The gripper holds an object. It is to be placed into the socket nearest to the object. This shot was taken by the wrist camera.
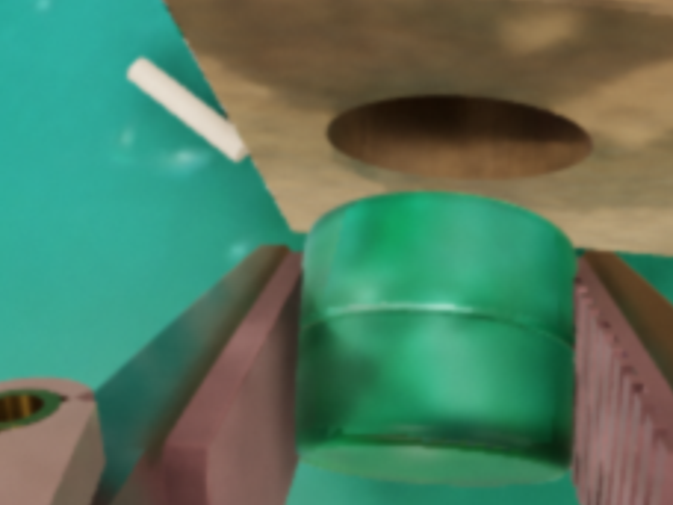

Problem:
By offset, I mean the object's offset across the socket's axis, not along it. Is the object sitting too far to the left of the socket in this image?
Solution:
Yes
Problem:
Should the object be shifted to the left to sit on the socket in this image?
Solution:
No
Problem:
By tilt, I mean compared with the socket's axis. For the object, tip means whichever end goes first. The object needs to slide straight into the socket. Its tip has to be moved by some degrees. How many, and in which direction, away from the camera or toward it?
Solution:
10 degrees, toward the camera.
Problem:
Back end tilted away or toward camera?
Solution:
toward
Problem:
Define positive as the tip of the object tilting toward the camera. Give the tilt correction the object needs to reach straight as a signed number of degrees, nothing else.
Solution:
10
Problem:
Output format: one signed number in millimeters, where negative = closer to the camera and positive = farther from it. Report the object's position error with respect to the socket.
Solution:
-5.6
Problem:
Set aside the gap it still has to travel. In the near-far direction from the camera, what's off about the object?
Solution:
It's too near the camera.
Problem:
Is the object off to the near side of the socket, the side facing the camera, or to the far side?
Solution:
near
